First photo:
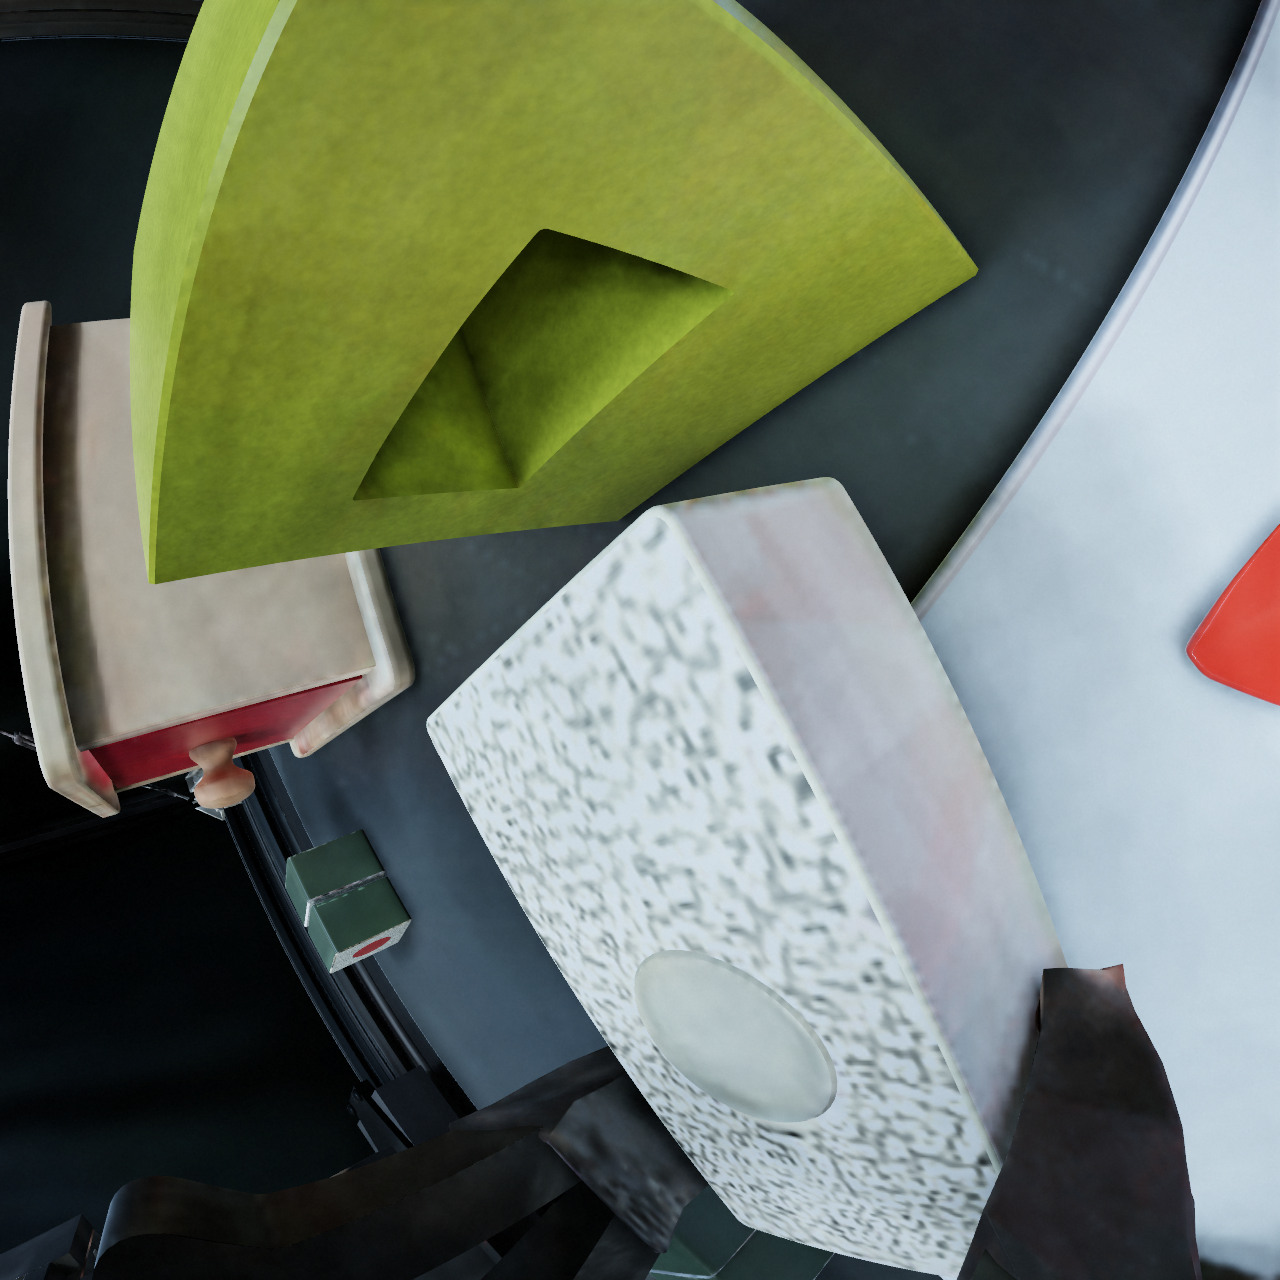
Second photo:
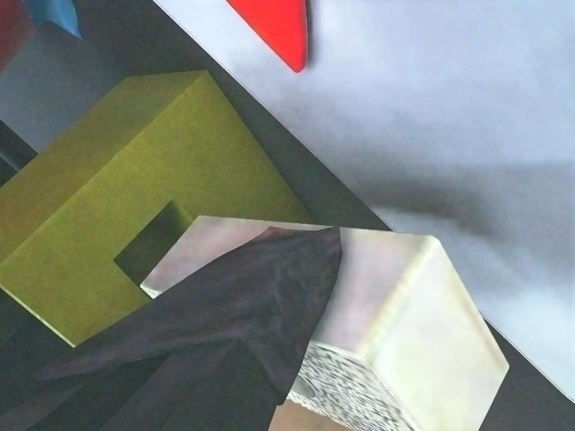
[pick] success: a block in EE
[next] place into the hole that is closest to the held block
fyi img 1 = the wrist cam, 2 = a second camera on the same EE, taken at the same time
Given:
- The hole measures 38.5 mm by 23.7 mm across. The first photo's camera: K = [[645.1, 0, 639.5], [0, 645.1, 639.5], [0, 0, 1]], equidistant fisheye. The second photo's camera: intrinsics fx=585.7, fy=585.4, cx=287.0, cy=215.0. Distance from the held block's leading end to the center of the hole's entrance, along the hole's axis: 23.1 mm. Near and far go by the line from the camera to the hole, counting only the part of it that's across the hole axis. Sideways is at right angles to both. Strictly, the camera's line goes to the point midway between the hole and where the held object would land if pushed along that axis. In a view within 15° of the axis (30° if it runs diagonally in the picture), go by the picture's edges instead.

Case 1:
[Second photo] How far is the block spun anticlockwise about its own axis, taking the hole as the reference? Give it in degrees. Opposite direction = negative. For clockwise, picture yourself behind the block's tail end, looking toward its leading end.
+1.1

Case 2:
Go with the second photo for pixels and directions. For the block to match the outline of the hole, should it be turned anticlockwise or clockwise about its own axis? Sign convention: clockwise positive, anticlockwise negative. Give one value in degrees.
+1.1

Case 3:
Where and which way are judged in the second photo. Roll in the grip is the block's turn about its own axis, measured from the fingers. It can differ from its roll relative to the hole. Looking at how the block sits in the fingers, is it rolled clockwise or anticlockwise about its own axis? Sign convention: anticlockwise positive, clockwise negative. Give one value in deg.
+0.4

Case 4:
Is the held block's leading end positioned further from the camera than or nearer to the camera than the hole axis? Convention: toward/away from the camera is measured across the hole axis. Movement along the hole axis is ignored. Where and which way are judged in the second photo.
Nearer

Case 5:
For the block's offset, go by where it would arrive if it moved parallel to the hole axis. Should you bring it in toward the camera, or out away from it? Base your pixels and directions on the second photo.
Out away from it

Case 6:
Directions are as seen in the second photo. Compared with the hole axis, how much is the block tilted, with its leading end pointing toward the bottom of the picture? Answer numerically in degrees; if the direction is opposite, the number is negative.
+5.9

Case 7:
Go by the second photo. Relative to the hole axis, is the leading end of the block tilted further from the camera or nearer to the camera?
Further

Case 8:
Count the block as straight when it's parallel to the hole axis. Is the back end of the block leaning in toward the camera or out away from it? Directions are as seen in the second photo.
toward

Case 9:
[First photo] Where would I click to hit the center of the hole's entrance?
(524, 394)

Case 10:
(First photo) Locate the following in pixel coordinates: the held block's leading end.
(607, 605)

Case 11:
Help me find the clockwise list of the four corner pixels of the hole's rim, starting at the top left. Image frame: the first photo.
(538, 226), (736, 292), (519, 488), (348, 501)

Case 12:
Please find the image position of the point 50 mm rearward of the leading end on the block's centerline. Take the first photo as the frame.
(872, 1076)

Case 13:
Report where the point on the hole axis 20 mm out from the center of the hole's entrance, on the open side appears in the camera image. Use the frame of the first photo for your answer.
(598, 578)

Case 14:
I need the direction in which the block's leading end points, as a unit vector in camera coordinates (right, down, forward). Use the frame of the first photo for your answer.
[-0.48, -0.87, 0.11]

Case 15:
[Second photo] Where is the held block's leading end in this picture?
(217, 296)

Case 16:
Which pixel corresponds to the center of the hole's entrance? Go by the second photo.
(186, 274)

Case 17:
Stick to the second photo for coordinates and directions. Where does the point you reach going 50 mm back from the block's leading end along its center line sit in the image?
(357, 335)

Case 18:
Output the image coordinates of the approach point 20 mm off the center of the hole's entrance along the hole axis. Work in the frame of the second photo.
(222, 292)

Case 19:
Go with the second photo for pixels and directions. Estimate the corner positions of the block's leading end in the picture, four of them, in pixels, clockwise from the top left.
(197, 214), (284, 306), (235, 375), (137, 284)

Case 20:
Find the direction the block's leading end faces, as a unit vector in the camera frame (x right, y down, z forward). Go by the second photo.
[-0.60, -0.03, 0.80]

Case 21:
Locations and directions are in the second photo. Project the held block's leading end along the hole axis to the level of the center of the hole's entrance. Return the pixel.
(175, 275)

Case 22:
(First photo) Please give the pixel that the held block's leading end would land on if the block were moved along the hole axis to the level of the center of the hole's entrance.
(516, 377)

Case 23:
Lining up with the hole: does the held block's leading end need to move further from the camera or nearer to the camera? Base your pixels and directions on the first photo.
Further

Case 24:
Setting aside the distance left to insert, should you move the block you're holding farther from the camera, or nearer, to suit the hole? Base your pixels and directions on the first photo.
Farther
